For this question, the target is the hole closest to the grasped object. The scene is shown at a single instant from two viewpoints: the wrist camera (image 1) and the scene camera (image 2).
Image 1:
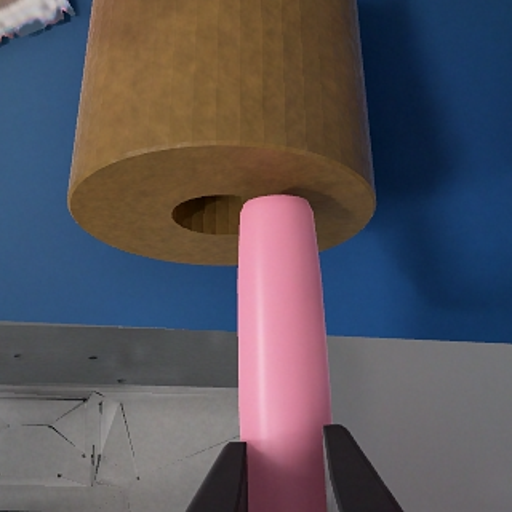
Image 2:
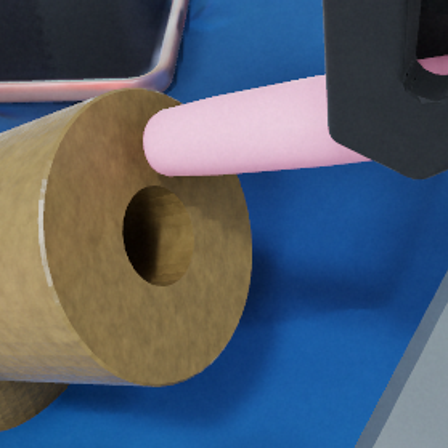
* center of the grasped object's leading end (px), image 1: (276, 204)
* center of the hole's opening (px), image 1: (223, 216)
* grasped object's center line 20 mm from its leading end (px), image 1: (281, 330)
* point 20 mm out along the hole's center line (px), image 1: (221, 326)
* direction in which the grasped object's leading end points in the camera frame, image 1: [-0.04, -0.93, 0.37]
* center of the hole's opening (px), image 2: (159, 235)
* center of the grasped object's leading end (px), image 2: (161, 144)
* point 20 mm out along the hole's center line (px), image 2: (248, 221)
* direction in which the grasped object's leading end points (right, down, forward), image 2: [-0.70, -0.02, 0.71]
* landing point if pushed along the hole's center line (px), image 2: (147, 148)
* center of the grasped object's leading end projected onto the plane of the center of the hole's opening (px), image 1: (275, 184)

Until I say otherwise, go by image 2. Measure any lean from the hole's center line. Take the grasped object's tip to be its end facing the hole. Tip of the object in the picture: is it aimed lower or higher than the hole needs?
higher

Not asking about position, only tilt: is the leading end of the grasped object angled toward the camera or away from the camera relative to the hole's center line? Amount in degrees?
toward, 4.9 degrees

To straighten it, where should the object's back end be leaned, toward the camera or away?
It should be leaned toward the camera.

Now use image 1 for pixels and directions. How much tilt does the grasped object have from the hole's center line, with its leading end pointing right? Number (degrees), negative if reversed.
-1.4

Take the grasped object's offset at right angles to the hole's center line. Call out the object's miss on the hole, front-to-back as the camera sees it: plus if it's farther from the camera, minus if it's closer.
-13.4 mm

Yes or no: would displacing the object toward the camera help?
No
